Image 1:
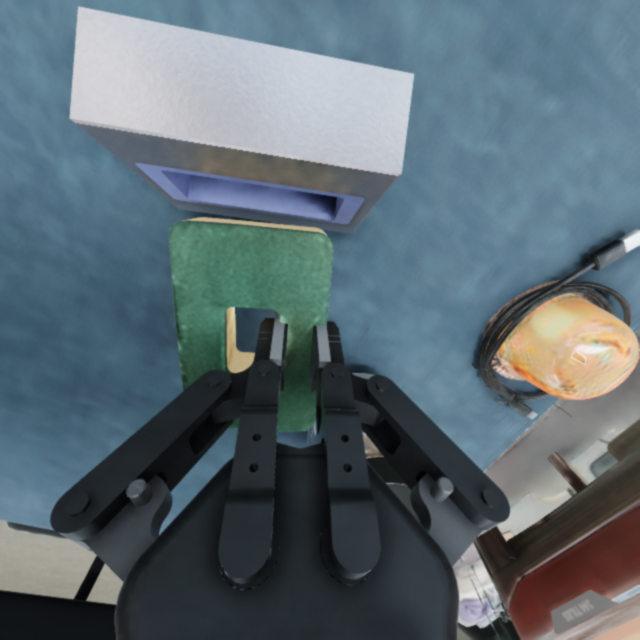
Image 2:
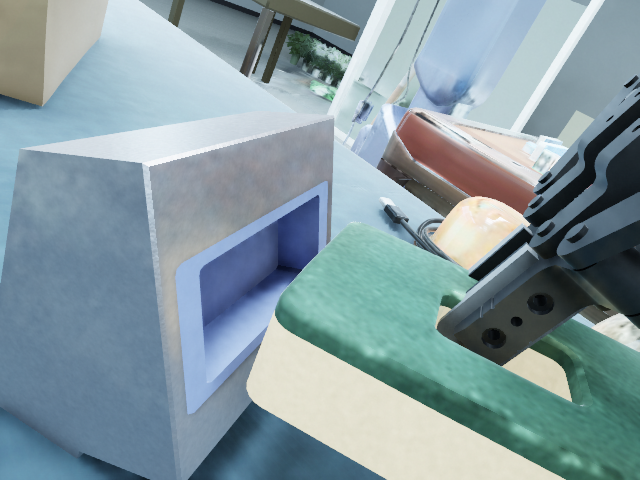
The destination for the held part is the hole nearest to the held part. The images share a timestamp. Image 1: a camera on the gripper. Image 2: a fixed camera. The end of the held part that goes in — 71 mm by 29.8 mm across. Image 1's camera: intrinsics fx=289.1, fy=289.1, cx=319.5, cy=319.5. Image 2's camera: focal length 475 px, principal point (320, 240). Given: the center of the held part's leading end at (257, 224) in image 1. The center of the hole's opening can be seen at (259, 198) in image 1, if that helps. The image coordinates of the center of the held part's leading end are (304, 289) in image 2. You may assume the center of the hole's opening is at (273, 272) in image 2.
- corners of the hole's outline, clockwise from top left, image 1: (158, 169), (344, 198), (333, 220), (188, 199)
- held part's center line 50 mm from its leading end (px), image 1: (256, 322)
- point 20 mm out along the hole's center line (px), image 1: (254, 243)
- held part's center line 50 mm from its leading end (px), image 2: (461, 368)
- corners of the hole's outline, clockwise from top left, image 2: (198, 268), (319, 193), (317, 274), (207, 386)
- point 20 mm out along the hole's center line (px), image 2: (335, 284)
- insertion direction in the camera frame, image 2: [-0.93, -0.15, 0.34]
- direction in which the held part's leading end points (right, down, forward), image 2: [-0.89, -0.43, 0.18]
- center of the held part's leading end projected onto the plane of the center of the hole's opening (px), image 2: (273, 282)
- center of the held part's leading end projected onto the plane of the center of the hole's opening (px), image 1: (260, 201)

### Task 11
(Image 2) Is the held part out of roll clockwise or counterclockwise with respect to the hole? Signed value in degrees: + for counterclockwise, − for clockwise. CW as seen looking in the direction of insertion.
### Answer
-1

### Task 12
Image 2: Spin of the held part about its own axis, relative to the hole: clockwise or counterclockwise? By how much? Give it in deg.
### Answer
clockwise, 1°

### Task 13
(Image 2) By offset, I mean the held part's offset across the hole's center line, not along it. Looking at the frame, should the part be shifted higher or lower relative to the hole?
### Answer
Higher

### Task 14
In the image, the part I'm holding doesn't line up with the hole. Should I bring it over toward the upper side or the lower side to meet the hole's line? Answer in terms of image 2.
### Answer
upper

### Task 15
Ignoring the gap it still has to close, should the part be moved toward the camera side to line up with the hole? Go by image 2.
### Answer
Yes

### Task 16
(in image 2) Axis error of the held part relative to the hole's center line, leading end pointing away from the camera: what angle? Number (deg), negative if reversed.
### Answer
-11

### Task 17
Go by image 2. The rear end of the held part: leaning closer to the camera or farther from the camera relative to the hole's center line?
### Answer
farther

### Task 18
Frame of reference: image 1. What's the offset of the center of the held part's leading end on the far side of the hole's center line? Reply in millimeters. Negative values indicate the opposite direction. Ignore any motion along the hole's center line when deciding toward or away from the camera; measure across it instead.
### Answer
3.4
